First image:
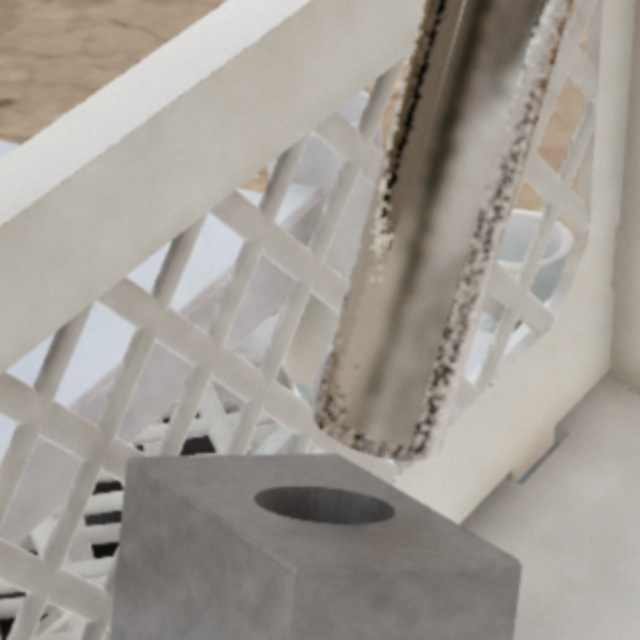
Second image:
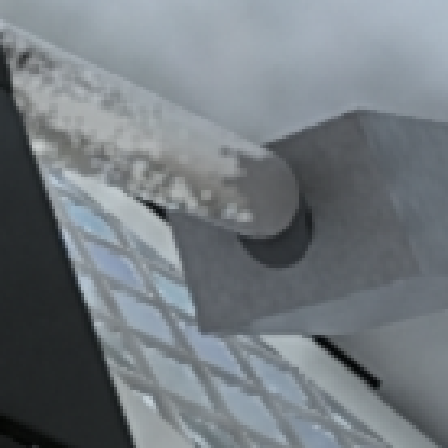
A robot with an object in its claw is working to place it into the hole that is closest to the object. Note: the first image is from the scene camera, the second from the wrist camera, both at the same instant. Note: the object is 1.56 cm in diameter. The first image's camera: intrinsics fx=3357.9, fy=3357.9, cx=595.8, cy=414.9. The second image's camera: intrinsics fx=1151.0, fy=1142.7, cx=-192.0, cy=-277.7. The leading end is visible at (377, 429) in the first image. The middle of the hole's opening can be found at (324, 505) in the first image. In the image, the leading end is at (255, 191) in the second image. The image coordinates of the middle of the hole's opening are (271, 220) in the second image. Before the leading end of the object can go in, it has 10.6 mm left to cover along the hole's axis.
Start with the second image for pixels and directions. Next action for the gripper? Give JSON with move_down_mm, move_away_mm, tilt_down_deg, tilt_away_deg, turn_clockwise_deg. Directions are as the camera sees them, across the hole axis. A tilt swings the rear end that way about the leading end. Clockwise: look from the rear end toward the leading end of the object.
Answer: {"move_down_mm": 4.7, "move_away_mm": 4.0, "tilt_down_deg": 7, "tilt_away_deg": 12, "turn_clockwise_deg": 0}
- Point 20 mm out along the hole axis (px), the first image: (342, 339)
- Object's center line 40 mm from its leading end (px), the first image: (467, 114)
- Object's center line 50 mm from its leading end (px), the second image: (124, 136)
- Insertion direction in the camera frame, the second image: [0.81, 0.28, 0.52]
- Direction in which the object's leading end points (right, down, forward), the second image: [0.65, 0.43, 0.63]
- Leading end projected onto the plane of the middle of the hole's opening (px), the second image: (289, 195)
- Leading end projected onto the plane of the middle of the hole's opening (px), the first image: (368, 516)

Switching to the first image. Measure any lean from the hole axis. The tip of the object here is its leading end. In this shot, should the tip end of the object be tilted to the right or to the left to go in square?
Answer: It should be tilted to the right.

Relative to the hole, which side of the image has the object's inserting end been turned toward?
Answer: Left

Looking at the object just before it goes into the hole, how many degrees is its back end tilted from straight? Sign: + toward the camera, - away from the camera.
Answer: +11°

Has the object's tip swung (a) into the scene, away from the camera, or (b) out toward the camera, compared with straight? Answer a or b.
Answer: a

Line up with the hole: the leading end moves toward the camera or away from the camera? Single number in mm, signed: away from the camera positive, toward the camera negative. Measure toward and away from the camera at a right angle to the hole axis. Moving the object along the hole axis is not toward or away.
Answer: 3

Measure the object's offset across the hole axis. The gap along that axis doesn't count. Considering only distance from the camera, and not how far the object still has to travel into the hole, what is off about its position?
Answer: It is too close to the camera
